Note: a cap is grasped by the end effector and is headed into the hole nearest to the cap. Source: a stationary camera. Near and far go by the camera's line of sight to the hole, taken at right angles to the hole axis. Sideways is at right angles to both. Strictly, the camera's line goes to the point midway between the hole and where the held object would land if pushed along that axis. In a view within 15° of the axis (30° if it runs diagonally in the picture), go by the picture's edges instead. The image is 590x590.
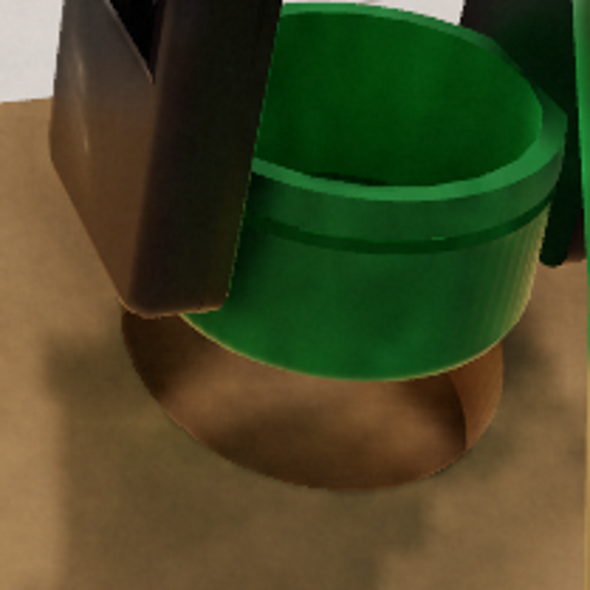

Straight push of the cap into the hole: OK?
Not yet. Tilt the cap's rear end 10° right and 13° towards the camera, pivoting on its leading end. Then slide it straight in.

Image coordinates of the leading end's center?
(333, 281)

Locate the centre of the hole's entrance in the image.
(312, 329)

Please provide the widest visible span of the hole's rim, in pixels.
394 px

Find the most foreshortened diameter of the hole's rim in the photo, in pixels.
289 px

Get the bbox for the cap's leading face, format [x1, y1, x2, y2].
[148, 184, 520, 392]

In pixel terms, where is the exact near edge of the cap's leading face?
(285, 382)

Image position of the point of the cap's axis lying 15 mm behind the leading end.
(359, 111)

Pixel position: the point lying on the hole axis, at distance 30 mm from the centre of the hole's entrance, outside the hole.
(418, 55)

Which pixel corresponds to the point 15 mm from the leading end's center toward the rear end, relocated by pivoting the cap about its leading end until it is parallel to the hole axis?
(385, 146)

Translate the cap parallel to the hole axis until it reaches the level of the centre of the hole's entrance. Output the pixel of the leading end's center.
(314, 329)
